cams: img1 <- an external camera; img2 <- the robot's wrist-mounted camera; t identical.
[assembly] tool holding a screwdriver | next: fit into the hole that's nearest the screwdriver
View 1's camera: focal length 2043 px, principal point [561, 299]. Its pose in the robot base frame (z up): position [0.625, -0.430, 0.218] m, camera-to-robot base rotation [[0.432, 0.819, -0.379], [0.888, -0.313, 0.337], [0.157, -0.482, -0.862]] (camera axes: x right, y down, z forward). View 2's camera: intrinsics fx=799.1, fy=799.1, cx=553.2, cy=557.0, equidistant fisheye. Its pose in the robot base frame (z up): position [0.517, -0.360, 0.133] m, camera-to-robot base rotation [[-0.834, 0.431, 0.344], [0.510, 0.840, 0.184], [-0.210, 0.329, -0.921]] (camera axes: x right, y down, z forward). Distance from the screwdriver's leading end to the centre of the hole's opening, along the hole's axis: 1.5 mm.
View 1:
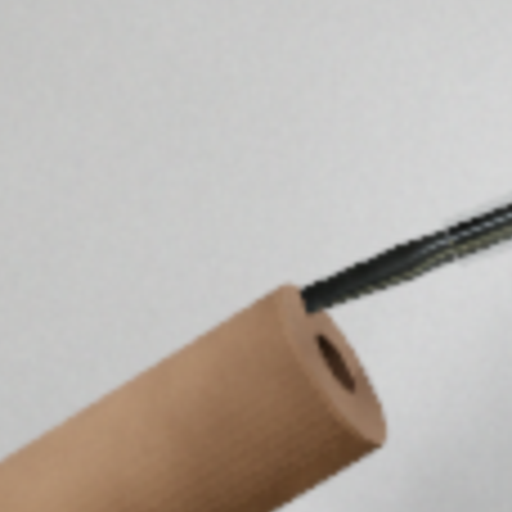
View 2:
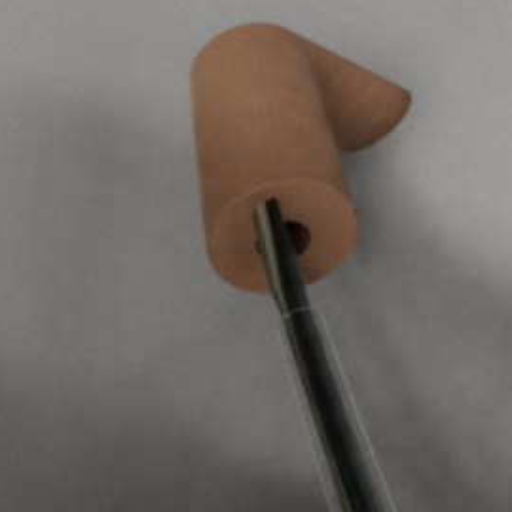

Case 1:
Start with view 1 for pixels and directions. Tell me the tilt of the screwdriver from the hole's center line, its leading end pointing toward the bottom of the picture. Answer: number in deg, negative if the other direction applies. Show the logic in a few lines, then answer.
Leading end at [303, 302]
10 mm back along its center line: [412, 259]
If it were straight, that would be at [400, 241]
The difference has a component of 20.7 px toward the bottom of the picture
At about 11.79 px/mm, that's 20.7 / 11.79 = 1.8 mm
Its tail end leans asin(1.8 / 10) = 10° that way, so its leading end points toward the top of the picture
Answer: -10

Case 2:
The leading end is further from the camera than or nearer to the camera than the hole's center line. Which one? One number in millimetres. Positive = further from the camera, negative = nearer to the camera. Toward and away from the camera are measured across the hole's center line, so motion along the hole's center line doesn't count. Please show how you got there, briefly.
View 1: leading end at [303, 302], hole at [336, 363]
View 2: leading end at [263, 204], hole at [283, 241]
Let g be the gap along the axis, d the offset away from view 1's camera, and s the offset downward in view 1
s ≈ -6.0 mm
In view 1 it looks 0.3 mm out along the axis: 0.97 g + 0.25 d = 0.3
In view 2 it looks -1.2 mm across the axis (right is positive): 0.87 d - 0.5 s = -1.2
Solving: g = 1.6 mm, d = -4.8 mm
Answer: -4.8

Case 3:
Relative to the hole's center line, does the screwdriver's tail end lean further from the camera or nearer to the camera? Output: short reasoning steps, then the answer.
If it were straight, the screwdriver would be seen about 76° from end-on
It's seen about 87° from end-on
Its tail end leans 87 - 76 = 11° further from the camera, so its leading end points nearer to the camera
Answer: further
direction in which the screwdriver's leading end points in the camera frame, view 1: [-0.93, 0.37, -0.06]
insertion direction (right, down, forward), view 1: [-0.85, 0.51, 0.14]
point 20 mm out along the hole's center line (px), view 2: [317, 388]
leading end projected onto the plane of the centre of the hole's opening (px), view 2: [261, 194]
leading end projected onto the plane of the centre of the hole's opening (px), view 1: [288, 311]
